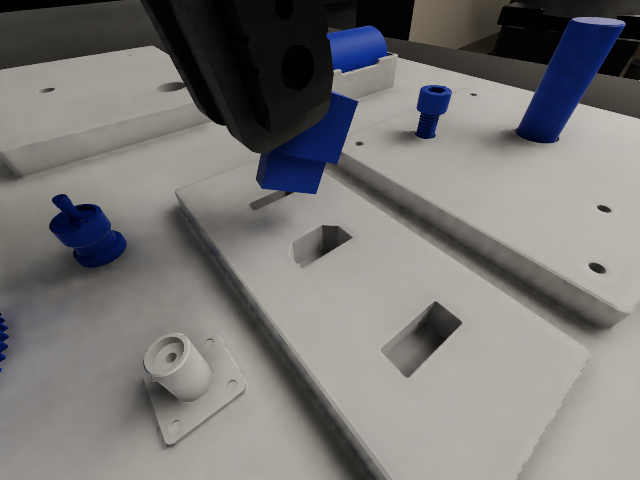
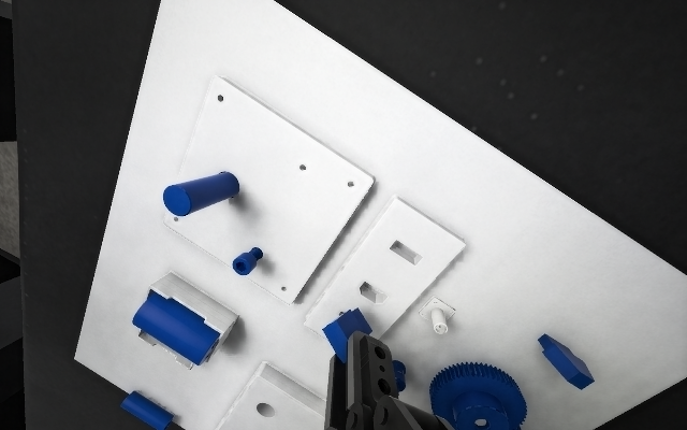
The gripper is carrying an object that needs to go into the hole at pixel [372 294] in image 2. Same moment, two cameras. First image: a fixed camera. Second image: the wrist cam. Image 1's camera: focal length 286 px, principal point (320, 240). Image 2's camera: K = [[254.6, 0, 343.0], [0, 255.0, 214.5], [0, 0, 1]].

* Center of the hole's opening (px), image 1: (317, 242)
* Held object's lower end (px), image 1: (285, 185)
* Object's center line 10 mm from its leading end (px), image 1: (294, 151)
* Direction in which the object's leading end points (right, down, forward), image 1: [-0.30, 0.83, 0.48]
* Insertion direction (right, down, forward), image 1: [0.02, 0.70, 0.71]
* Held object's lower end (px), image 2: (360, 321)
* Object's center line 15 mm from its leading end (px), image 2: (349, 332)
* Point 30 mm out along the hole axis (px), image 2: (368, 326)
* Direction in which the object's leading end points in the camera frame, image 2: [0.51, -0.06, 0.86]
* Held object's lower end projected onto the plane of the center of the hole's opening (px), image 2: (363, 307)
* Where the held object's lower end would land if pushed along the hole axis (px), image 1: (289, 221)

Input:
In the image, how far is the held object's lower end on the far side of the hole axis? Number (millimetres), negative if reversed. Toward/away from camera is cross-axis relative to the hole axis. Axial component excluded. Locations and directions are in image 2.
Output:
+12

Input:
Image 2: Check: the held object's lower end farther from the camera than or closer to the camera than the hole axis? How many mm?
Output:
12 mm farther

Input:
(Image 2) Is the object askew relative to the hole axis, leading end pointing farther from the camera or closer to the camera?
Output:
Farther

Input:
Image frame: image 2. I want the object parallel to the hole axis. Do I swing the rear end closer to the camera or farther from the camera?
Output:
Farther

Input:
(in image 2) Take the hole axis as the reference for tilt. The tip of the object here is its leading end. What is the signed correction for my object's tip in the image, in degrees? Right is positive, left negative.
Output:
-21°
